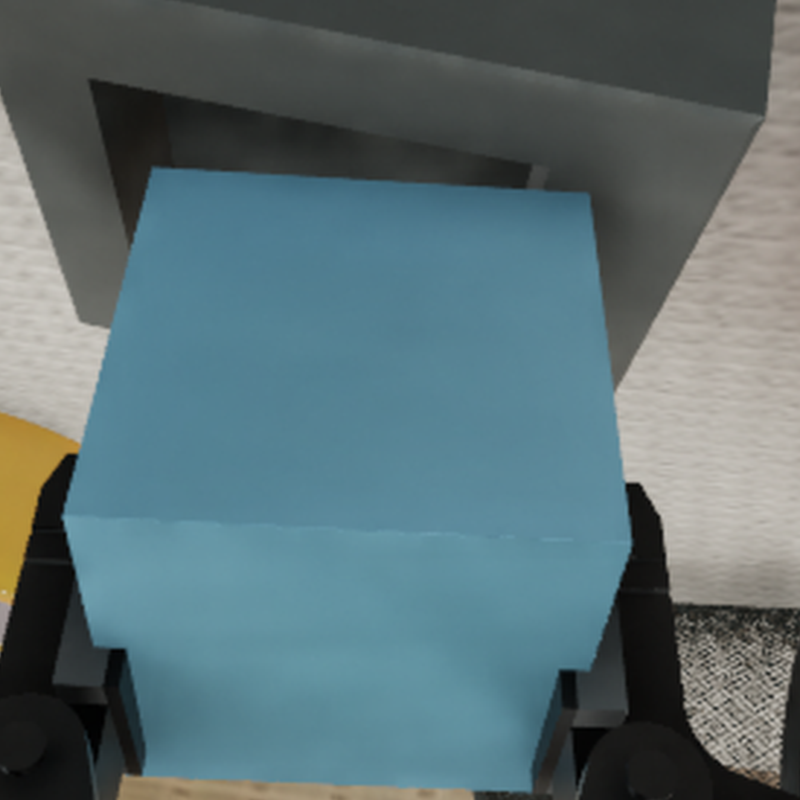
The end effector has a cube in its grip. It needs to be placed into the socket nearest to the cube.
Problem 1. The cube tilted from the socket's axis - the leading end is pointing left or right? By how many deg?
left, 6°

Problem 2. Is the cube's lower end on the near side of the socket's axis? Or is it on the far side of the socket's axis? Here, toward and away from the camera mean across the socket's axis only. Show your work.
Leading end at (363, 336), socket at (316, 246)
Gap along the axis ≈ 12.2 mm
Pushed straight in, it lands at (380, 256)
Its miss has a component of 5.6 px to the near side
Scale that way ≈ 3.86 px/mm
Offset = 5.6 / 3.86 = 1.5 mm
Final answer: near side

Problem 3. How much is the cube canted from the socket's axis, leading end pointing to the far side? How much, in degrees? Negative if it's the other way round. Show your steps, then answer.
If it were straight, the cube would be seen about 63° from end-on
It's seen about 45° from end-on
Its back end leans 63 - 45 = 18° to the near side, so its leading end points to the far side
Final answer: 18
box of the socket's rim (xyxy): [87, 77, 549, 372]
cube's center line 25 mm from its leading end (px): (354, 488)
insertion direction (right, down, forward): [0.18, -0.90, 0.38]
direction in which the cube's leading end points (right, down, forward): [0.02, -0.76, 0.65]
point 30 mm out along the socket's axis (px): (266, 451)
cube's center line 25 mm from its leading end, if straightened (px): (323, 516)
